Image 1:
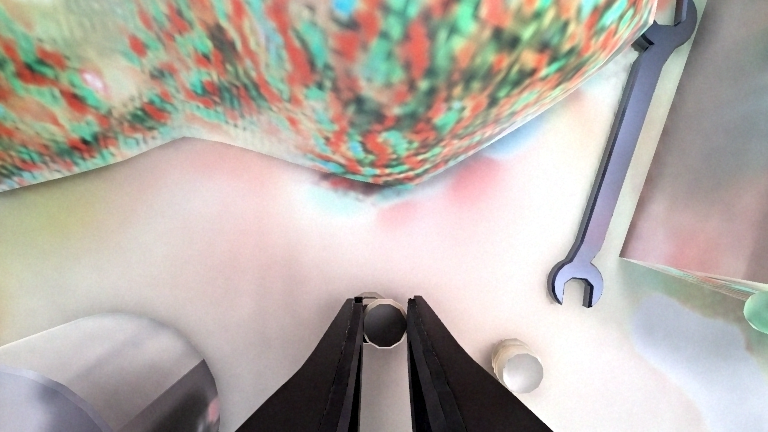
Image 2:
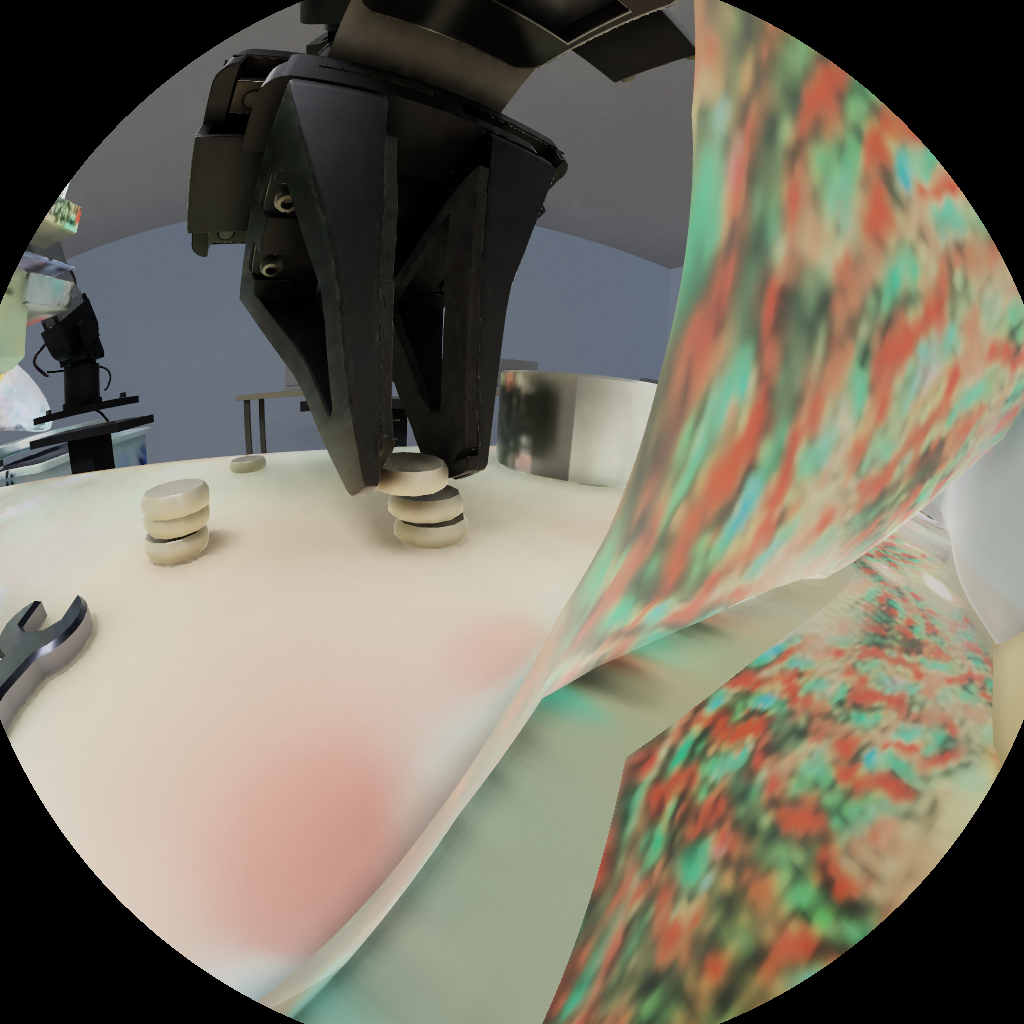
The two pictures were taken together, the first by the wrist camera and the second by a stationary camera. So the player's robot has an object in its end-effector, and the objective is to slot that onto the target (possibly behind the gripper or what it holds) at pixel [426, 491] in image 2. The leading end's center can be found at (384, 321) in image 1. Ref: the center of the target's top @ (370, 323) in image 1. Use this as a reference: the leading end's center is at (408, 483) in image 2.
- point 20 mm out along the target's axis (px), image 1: (368, 350)
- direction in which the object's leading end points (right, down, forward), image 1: [-0.02, 0.08, 1.00]
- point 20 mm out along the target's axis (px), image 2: (427, 395)
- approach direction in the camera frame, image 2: [-0.07, 0.95, 0.32]
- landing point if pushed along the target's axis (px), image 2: (408, 496)
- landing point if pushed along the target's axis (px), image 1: (384, 318)

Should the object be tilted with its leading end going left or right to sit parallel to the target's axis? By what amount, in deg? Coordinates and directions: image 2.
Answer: 2 degrees right

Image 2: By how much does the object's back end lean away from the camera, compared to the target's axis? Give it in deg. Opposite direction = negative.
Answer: -4

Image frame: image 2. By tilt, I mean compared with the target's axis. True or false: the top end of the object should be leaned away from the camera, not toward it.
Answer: True

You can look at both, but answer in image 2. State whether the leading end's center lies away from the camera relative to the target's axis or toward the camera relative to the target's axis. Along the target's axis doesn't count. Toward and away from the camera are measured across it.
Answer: toward

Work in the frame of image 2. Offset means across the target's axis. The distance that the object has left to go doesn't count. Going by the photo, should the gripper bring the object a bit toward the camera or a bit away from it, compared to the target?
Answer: A bit away from the camera, 3.9 mm.

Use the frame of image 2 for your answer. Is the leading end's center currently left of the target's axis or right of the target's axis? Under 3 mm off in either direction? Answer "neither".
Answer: left

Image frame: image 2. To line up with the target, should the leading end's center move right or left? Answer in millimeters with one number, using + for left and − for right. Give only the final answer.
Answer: -3.7
